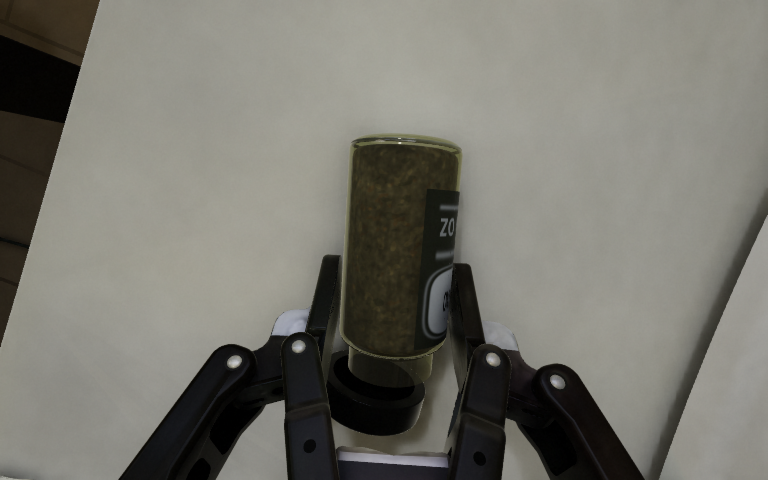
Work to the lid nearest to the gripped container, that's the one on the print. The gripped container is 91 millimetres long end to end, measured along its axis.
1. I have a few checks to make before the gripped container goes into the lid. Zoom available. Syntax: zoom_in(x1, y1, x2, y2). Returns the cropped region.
zoom_in(160, 10, 630, 480)
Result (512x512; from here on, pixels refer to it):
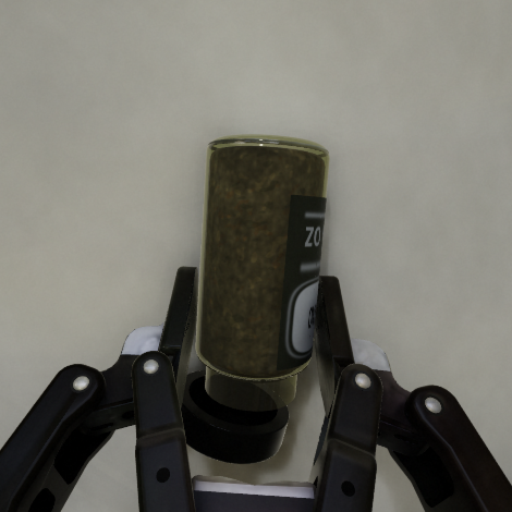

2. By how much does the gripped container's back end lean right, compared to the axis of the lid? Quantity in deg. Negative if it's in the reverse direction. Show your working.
Leading end at (250, 387)
50 mm back along its center line: (259, 258)
If it were straight, that would be at (284, 262)
The difference has a component of 24.9 px left
At about 2.73 px/mm, that's 24.9 / 2.73 = 9.1 mm
Its back end leans asin(9.1 / 50) = 10° that way, so its leading end points right
Answer: -10

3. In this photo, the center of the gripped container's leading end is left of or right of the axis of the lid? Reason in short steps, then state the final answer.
Leading end at (250, 387), lid at (233, 397)
Gap along the axis ≈ 5.9 mm
Pushed straight in, it lands at (246, 401)
Its miss has a component of 13.5 px right
Scale that way ≈ 2.61 px/mm
Offset = 13.5 / 2.61 = 5.2 mm
Answer: Right
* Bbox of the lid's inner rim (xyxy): [188, 374, 277, 425]
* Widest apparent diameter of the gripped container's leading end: 91 px
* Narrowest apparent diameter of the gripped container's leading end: 42 px
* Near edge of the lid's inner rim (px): (225, 421)
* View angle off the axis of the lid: 63°
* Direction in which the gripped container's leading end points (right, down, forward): [-0.07, 0.99, 0.13]
